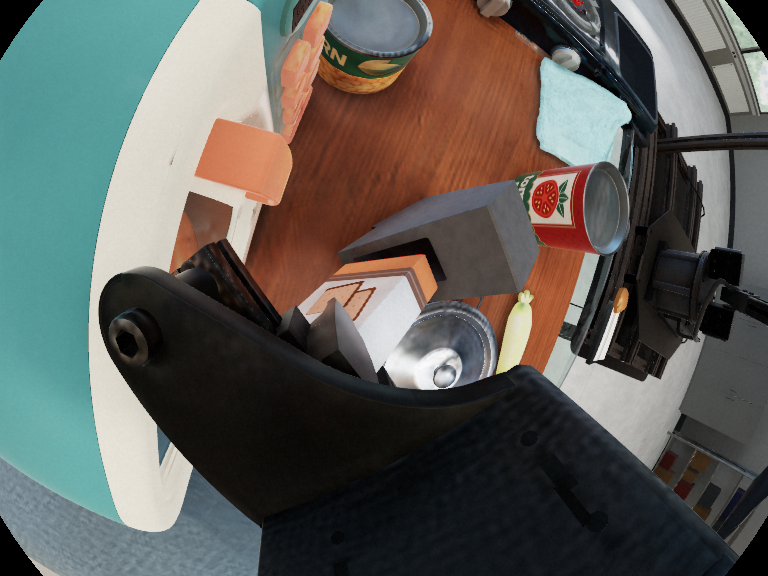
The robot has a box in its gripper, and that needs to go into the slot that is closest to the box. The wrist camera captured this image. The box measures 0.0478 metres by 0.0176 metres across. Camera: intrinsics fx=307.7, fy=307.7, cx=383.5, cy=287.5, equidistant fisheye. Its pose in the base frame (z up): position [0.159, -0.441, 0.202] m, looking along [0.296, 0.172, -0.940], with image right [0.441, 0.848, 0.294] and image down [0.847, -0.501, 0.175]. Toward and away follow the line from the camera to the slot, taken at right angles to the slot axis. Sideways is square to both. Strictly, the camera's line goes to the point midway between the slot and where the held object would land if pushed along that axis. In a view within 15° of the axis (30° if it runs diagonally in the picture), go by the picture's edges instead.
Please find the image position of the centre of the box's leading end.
x=389, y=274

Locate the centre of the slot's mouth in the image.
x=395, y=268

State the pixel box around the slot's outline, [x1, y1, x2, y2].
[352, 236, 447, 291]

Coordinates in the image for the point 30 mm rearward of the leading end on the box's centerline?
x=351, y=314

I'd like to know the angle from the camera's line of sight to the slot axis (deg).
48 deg

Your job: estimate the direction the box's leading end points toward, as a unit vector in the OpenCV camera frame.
[0.52, -0.57, 0.64]

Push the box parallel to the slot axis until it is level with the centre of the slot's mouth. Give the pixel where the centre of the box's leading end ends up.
x=394, y=269

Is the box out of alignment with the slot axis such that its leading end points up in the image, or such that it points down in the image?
Up

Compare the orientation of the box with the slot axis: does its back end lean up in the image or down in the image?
Down

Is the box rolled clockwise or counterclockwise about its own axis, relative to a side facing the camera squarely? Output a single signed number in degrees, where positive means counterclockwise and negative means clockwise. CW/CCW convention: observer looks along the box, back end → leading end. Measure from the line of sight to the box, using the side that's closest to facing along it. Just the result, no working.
-31

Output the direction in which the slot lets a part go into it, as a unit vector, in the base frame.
[0.00, 0.86, -0.50]

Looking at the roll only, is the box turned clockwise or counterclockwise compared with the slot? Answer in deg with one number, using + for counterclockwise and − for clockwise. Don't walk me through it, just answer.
-7

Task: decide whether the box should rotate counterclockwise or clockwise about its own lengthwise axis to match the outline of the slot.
Counterclockwise

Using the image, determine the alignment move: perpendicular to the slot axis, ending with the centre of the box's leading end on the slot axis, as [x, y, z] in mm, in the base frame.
[-0.4, 0.3, 0.5]

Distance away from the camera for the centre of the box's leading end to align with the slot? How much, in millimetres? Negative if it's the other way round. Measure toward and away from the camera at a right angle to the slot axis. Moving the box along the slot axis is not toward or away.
-0.6

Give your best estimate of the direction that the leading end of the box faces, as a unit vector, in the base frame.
[-0.07, 0.84, -0.55]

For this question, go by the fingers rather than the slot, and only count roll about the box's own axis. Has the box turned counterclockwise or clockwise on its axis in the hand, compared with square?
Clockwise

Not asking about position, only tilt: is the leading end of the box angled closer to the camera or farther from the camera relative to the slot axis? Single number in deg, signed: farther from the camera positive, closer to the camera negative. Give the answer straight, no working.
+1
